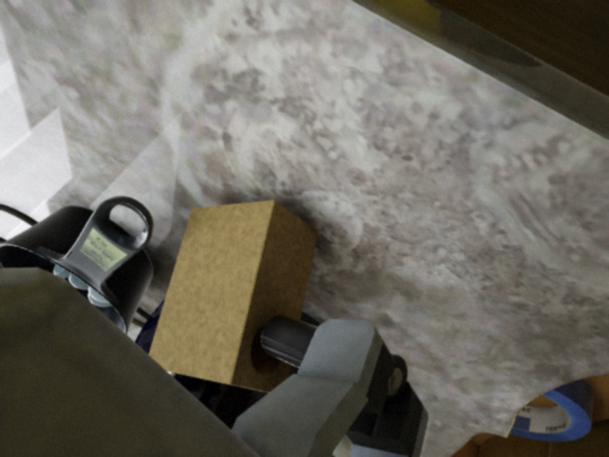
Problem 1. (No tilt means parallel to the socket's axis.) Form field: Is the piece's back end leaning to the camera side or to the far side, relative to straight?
The back end leans 7° to the camera side.
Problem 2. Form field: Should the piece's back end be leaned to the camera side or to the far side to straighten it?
The back end should be leaned 7° to the far side.
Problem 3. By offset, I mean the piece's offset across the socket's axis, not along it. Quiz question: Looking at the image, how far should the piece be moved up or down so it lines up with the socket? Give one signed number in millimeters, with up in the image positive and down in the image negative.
-5.2 mm
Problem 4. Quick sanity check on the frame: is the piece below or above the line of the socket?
Above
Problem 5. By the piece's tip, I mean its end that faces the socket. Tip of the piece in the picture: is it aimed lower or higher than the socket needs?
higher
